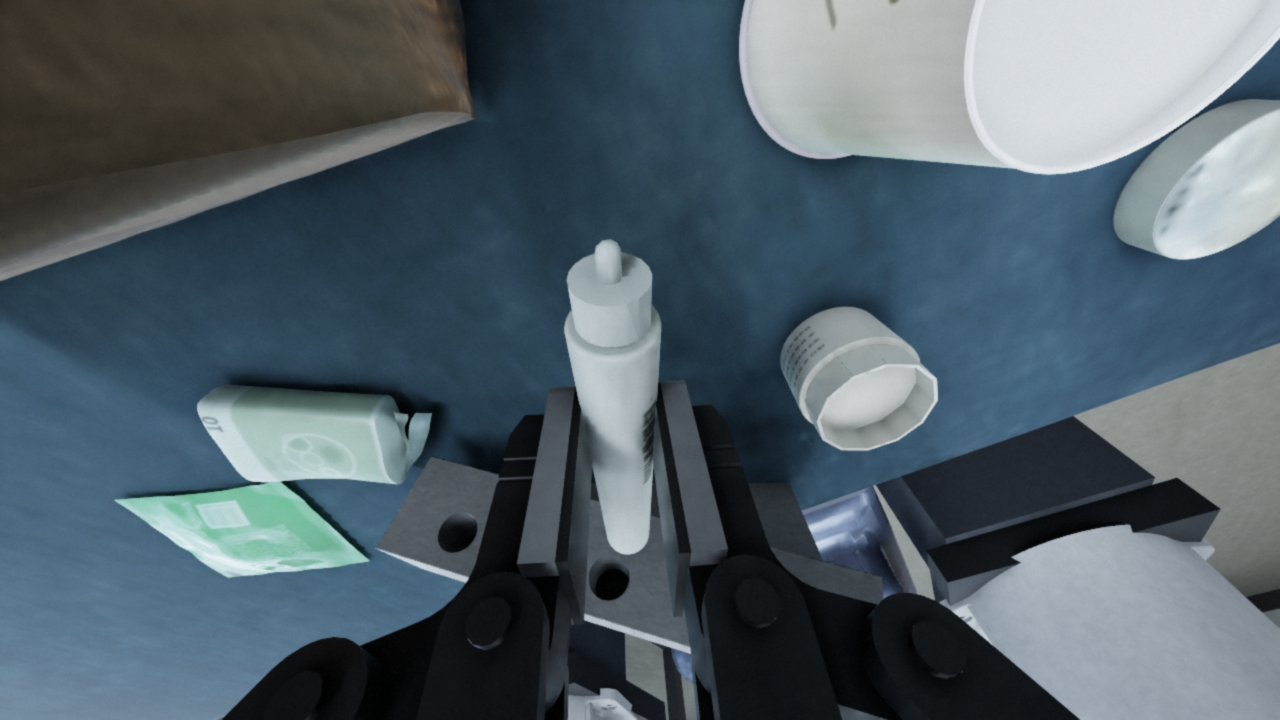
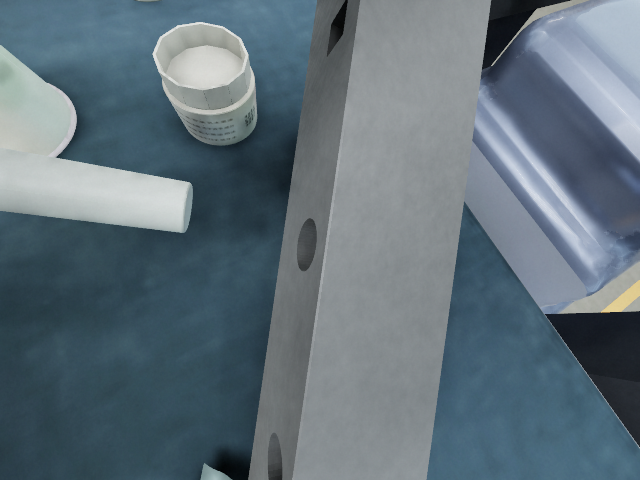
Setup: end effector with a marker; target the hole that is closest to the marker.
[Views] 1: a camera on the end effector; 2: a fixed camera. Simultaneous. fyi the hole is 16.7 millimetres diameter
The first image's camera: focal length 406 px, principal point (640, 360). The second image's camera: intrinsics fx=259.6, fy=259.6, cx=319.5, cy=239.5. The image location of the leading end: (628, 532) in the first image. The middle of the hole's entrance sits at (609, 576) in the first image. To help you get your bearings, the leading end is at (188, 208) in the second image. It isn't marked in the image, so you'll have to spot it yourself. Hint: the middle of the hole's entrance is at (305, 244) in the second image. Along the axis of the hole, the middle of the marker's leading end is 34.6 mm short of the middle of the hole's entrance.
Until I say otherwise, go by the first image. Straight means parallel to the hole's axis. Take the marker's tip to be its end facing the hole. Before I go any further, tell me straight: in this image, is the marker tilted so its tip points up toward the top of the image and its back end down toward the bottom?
No
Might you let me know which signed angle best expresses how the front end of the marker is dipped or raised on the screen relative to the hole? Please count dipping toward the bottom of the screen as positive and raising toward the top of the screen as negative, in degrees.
+2.7°
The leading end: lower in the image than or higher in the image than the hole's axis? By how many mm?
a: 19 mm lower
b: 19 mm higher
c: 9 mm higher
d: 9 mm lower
c
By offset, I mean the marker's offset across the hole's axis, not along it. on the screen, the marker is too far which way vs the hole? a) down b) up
b
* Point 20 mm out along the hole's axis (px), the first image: (605, 567)
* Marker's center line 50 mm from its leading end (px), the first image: (623, 473)
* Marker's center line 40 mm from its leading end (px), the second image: (8, 180)
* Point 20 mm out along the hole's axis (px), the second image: (240, 235)
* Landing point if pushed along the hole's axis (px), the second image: (297, 226)
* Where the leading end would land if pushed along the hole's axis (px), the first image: (630, 553)
